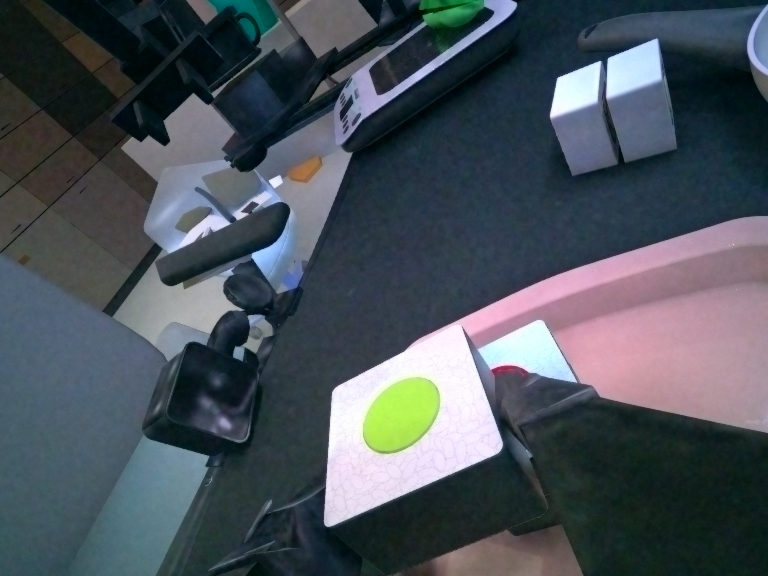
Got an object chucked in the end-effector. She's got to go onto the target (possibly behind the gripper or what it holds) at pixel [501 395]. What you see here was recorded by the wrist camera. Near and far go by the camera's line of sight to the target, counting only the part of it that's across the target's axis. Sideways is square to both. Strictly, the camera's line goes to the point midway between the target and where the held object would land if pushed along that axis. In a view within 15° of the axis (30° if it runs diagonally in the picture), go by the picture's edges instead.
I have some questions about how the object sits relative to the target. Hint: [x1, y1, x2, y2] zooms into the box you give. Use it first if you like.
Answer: [210, 186, 600, 576]
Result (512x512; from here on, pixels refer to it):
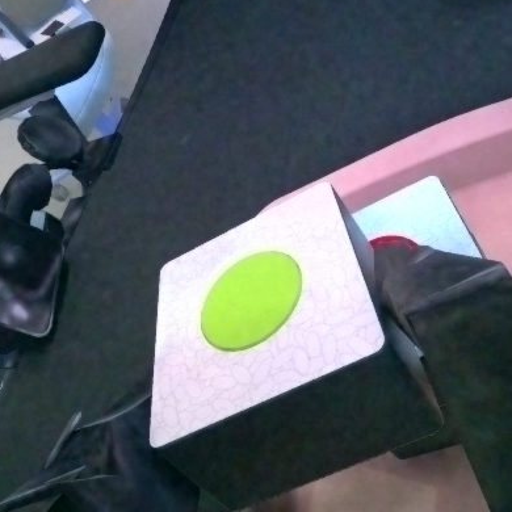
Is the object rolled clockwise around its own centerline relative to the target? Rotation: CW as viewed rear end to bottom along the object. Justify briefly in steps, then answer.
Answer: Across its bottom, its midline runs from [222, 409] to [407, 327]
Matched to the target, that would run from [222, 405] to [409, 331]
So it's rolled about 2° counterclockwise
Answer: No
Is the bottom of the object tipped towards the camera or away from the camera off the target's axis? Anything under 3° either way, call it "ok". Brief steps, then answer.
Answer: If it were straight, the object would be seen about 35° from end-on
It's seen about 41° from end-on
Its rear end leans 41 - 35 = 6° away from the camera, so its bottom points towards the camera
Answer: Towards
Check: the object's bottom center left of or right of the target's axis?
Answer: Left
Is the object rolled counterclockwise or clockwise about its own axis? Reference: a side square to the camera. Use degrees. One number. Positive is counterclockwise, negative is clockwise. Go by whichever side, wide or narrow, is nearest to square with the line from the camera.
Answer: -24
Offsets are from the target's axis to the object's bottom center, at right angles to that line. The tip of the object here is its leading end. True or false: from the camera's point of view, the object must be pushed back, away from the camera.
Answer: True
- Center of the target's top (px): [383, 274]
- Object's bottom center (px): [311, 369]
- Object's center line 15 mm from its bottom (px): [268, 320]
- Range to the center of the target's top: 12.5 cm
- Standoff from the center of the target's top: 9.3 mm
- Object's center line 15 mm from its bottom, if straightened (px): [268, 332]
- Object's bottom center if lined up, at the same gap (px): [364, 250]
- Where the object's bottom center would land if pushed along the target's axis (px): [334, 390]
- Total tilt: 8°
